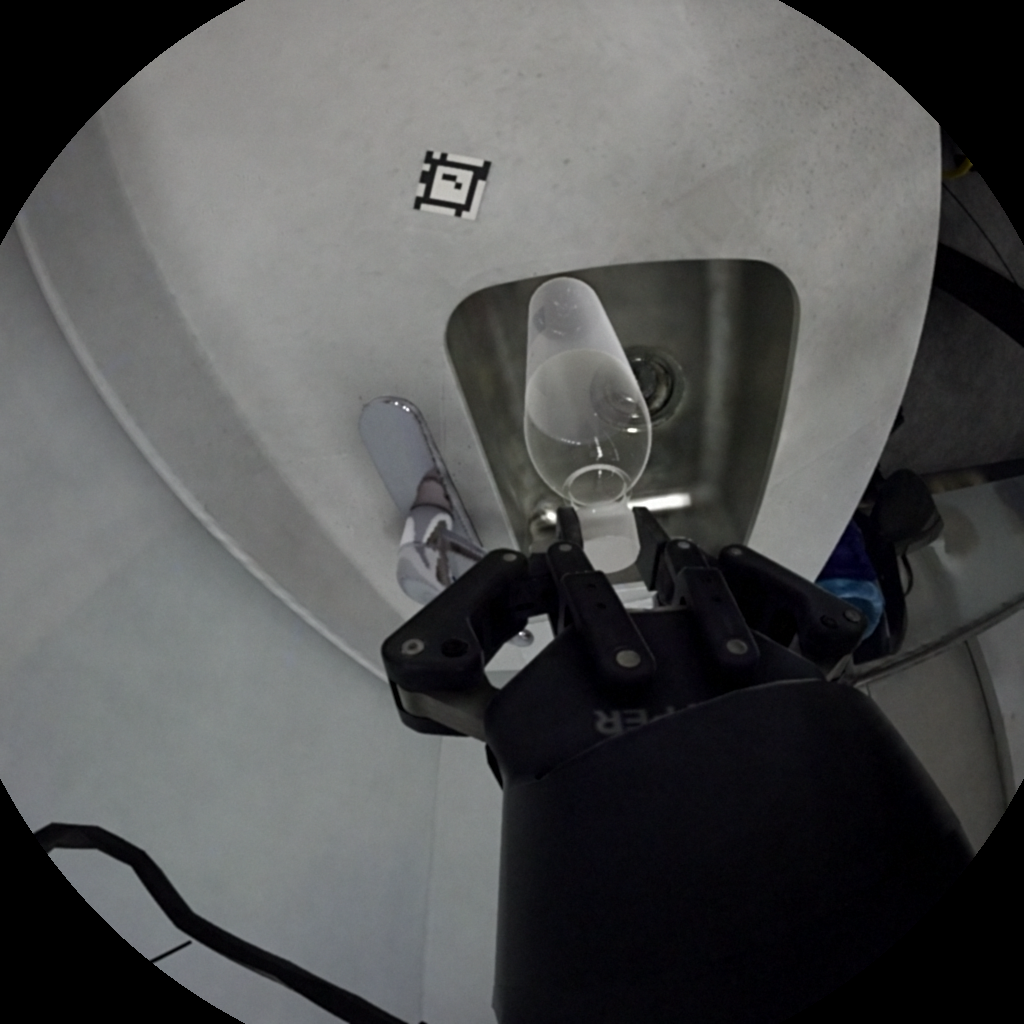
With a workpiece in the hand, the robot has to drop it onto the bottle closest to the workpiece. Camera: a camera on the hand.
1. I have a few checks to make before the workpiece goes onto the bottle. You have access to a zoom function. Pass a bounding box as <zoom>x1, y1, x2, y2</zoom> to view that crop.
<zoom>540, 450, 670, 580</zoom>
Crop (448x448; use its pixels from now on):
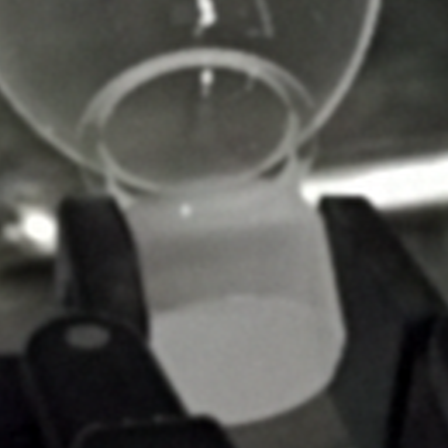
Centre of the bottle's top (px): (199, 151)
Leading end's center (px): (211, 250)
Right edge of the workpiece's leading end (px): (325, 233)
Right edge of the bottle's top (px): (319, 134)
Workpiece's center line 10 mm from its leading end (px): (220, 315)
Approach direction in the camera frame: [0.05, -0.74, 0.67]
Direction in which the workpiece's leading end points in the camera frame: [0.02, -0.79, 0.62]
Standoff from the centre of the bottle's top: 17.7 mm
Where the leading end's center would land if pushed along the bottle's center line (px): (198, 152)
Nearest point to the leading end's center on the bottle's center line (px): (213, 249)
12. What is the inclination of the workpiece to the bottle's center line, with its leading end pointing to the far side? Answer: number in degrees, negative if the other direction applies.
-4.6
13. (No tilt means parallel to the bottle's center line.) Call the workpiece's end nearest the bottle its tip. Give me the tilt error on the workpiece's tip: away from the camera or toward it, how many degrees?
Toward the camera, 4.6°
